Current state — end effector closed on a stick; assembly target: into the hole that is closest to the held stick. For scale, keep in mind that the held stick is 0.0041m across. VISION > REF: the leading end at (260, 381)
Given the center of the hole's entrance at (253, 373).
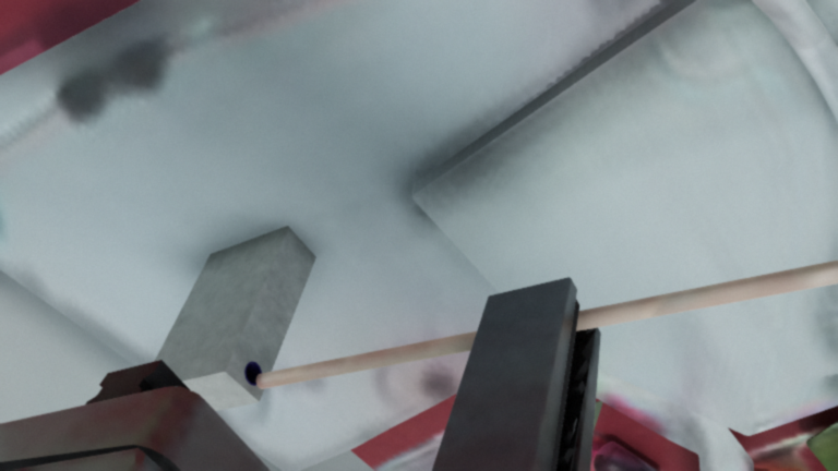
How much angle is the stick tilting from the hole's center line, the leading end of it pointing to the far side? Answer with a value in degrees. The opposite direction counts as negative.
0
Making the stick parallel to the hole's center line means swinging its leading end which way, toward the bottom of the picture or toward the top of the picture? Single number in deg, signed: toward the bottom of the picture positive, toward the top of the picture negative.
1
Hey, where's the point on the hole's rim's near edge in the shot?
(246, 374)
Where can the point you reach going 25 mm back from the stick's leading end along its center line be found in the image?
(331, 367)
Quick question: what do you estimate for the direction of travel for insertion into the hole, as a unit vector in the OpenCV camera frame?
[-0.83, 0.25, 0.50]
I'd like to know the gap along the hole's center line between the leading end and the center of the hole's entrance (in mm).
1.8
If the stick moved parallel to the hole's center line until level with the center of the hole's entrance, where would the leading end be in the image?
(255, 382)
